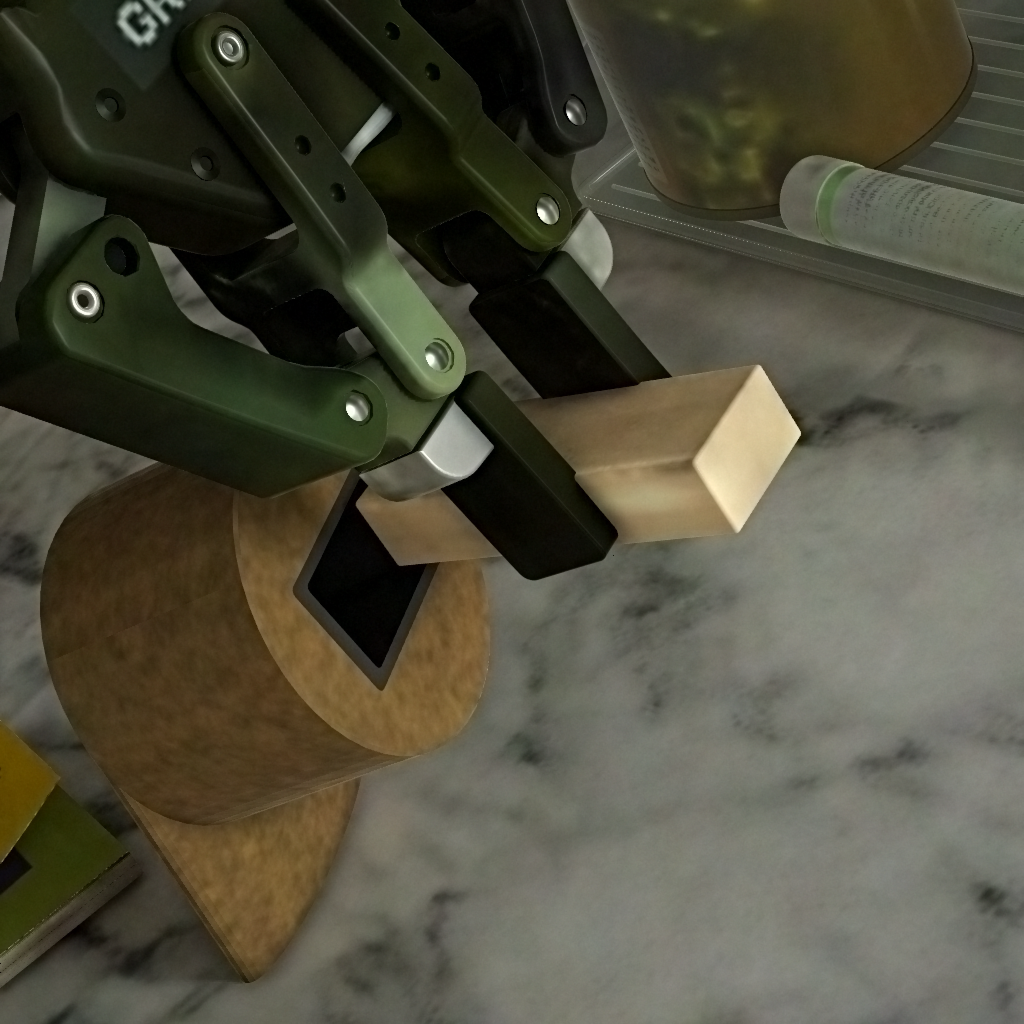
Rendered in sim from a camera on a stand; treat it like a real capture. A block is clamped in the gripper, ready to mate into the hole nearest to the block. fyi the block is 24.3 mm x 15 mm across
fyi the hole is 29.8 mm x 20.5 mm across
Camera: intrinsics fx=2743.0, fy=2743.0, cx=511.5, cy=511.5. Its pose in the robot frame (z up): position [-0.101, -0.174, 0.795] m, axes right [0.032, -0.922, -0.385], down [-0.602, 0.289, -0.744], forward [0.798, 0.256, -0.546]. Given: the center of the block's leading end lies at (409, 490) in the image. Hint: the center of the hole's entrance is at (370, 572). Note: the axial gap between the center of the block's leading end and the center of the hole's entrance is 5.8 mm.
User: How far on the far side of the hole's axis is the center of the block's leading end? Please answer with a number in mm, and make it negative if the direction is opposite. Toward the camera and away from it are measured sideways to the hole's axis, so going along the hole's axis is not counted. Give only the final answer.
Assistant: 12.3
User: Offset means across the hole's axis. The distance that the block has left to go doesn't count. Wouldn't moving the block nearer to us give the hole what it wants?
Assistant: Yes
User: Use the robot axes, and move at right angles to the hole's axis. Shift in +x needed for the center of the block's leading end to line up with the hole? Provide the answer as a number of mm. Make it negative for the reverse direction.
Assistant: -15.6
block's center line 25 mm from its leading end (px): (512, 477)
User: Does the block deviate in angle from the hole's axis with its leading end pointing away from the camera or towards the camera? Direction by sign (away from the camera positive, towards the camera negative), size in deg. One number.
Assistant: 10
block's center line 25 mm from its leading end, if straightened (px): (518, 443)
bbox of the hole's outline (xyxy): [306, 476, 429, 670]
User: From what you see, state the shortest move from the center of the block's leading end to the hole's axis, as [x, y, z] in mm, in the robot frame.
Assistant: [-15.6, 3.1, -3.0]
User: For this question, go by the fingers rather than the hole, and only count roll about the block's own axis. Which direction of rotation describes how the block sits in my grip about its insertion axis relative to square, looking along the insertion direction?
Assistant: Clockwise
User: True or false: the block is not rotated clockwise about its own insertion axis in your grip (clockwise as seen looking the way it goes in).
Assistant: False
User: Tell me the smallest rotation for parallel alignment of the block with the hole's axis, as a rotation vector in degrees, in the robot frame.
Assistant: [-4, 5, 14]
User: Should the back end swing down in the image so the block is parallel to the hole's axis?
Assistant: no
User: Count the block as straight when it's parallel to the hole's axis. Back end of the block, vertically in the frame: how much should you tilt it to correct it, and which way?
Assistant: 11°, up
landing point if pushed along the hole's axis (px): (385, 500)
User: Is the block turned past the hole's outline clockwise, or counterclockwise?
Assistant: clockwise
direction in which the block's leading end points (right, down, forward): [-0.72, 0.08, 0.69]
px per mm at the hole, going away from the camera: 3.5
